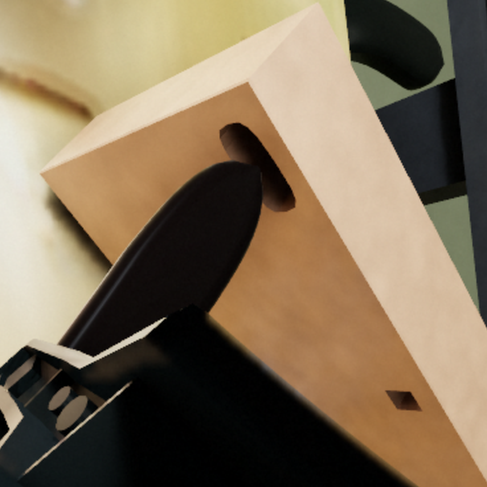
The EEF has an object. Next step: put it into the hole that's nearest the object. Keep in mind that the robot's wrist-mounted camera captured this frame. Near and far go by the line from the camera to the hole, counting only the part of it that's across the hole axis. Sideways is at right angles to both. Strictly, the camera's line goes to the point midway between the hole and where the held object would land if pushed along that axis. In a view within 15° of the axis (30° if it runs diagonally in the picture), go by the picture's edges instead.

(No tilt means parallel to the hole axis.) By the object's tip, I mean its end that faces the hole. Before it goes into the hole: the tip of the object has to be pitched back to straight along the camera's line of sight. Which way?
Away from the lens
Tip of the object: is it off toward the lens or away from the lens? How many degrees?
Toward the lens, 3°
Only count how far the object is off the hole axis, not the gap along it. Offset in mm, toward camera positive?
5.5 mm
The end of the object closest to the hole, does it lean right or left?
It leans left.
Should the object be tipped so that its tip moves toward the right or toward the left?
Its tip should move toward the right.
